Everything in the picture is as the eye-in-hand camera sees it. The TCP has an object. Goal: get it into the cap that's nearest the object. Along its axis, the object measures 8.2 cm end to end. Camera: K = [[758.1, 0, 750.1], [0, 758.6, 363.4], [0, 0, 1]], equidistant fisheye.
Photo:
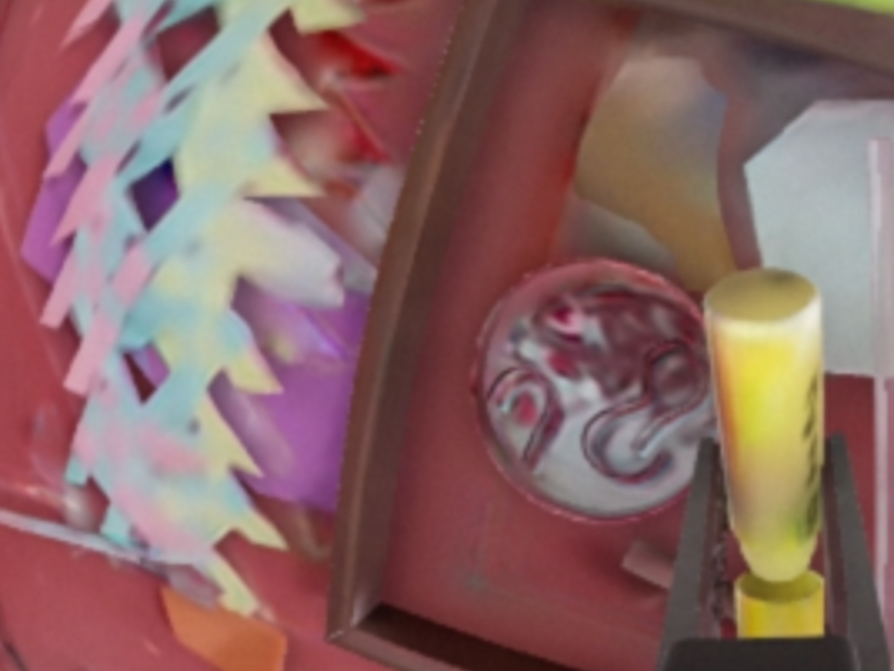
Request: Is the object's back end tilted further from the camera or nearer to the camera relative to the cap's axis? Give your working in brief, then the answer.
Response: If it were straight, the object would be seen about 66° from end-on
It's seen about 40° from end-on
Its back end leans 66 - 40 = 26° nearer to the camera, so its leading end points further from the camera
=> nearer
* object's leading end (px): (779,557)
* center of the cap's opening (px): (779,583)
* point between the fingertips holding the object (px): (773,469)
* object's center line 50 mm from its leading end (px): (769,416)
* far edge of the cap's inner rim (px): (779,567)
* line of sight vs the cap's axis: 64 degrees
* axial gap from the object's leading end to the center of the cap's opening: 7.3 mm
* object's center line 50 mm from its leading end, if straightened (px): (774,376)
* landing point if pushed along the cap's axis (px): (779,580)
